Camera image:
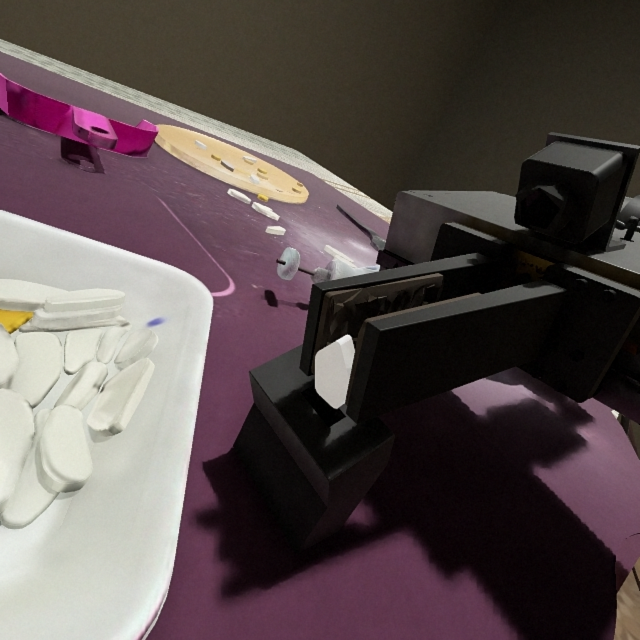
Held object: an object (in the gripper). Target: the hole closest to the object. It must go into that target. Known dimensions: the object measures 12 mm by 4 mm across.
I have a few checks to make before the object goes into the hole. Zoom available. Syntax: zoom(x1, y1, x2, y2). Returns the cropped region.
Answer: zoom(240, 310, 420, 490)
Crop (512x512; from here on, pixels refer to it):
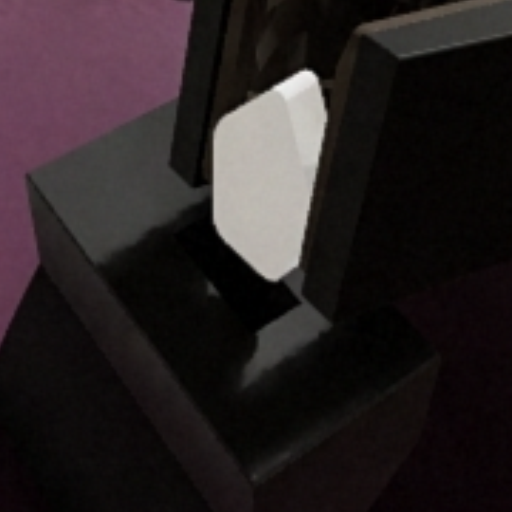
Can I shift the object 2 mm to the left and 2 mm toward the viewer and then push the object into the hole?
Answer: Not yet. That move goes the wrong way. Swing the object's back end 6° to the left and 7° toward the viewer, pivoting on its leading end. Roll it 9° clockwise, as seen from its back end. Shift the object 2 mm to the left and 2 mm away from the viewer. Then push it straight in.
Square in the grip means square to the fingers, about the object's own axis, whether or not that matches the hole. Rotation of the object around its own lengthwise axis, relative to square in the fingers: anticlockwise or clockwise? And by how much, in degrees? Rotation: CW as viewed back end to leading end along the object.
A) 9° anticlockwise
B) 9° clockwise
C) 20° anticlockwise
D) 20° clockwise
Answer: A
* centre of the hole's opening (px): (235, 268)
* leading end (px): (259, 249)
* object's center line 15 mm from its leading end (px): (281, 134)
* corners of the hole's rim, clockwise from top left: (172, 234), (220, 207), (302, 303), (252, 334)
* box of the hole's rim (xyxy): [172, 207, 302, 334]
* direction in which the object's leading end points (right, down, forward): [-0.12, 0.78, 0.61]
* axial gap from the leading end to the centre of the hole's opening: 7 mm
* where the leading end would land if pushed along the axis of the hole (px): (256, 289)
